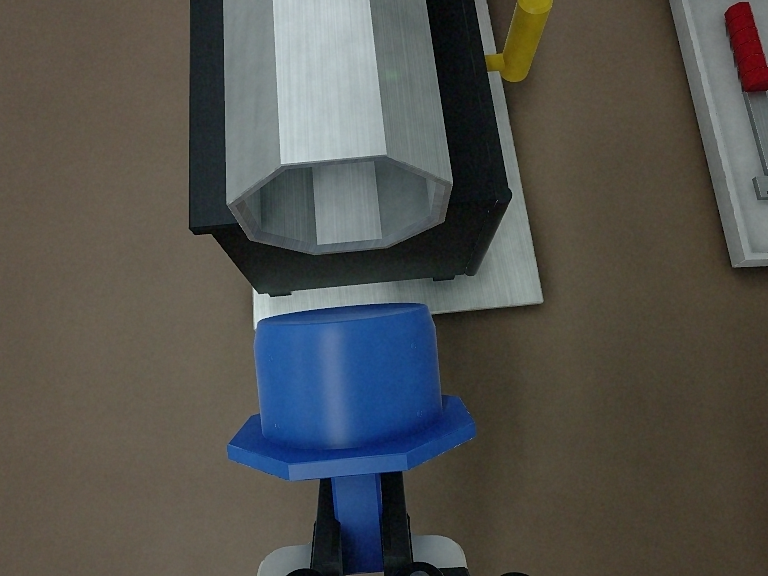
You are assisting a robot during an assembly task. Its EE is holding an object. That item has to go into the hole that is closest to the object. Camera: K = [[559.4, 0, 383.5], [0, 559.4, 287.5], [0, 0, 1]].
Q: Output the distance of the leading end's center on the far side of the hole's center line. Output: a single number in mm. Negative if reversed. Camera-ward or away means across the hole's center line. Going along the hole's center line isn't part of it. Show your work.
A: Leading end at (343, 312), hole at (344, 214)
Gap along the axis ≈ 26.6 mm
Pushed straight in, it lands at (336, 222)
Its miss has a component of 7.1 px further from the camera
Scale that way ≈ 1.5 px/mm
Offset = 7.1 / 1.5 = 4.7 mm
=> +4.7

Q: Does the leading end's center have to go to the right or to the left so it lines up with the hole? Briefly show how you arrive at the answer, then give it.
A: Leading end at (343, 312), hole at (344, 214)
Gap along the axis ≈ 26.6 mm
Pushed straight in, it lands at (336, 222)
Its miss has a component of 8.4 px to the left
Scale that way ≈ 3.59 px/mm
Offset = 8.4 / 3.59 = 2.3 mm
=> right

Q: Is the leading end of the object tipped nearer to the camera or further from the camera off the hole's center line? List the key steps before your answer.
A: If it were straight, the object would be seen about 75° from end-on
It's seen about 95° from end-on
Its tail end leans 95 - 75 = 20° further from the camera, so its leading end points nearer to the camera
=> nearer

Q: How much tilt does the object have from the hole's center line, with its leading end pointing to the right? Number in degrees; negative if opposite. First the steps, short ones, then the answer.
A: Leading end at (343, 312)
50 mm back along its center line: (360, 493)
If it were straight, that would be at (359, 510)
The difference has a component of 2.2 px to the right
At about 3.88 px/mm, that's 2.2 / 3.88 = 0.6 mm
Its tail end leans asin(0.6 / 50) = 1° that way, so its leading end points to the left
=> -1
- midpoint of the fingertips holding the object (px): (362, 486)
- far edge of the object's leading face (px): (343, 306)
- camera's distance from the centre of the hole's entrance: 15.6 cm
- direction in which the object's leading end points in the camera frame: [-0.09, -0.99, -0.05]
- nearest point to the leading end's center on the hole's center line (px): (351, 307)
